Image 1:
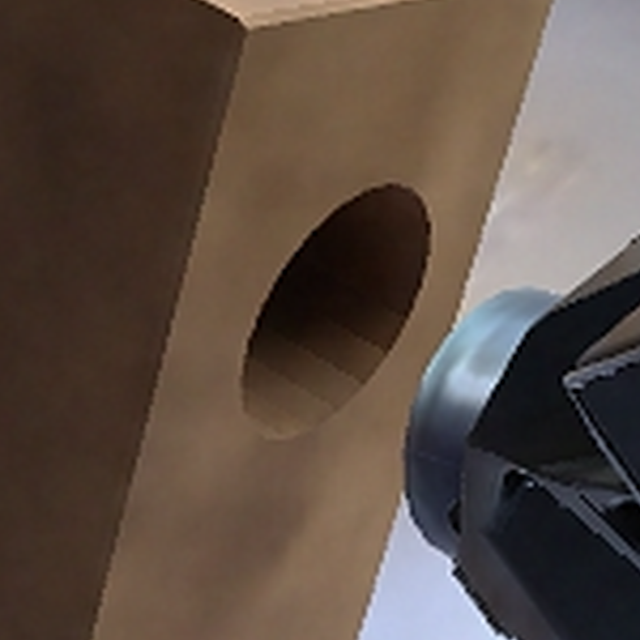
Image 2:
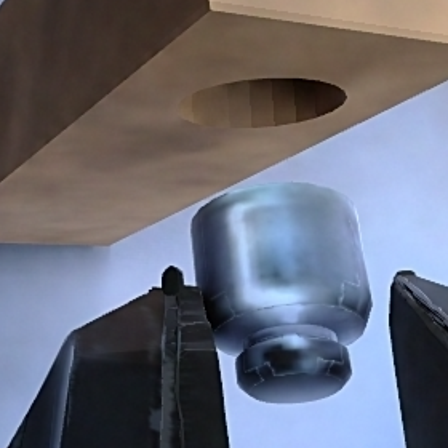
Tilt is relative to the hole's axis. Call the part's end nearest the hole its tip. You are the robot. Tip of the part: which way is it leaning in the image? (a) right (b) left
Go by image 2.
b
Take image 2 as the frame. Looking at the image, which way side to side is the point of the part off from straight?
Left
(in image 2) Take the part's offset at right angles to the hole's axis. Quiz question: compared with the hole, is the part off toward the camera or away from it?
Away from it
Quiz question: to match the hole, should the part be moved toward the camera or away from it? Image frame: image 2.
Toward it
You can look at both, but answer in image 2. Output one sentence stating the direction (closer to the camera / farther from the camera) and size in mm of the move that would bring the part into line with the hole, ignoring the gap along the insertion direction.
Move it 2 mm closer to the camera.
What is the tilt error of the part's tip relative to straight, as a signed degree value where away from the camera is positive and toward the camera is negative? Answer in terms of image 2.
+17°
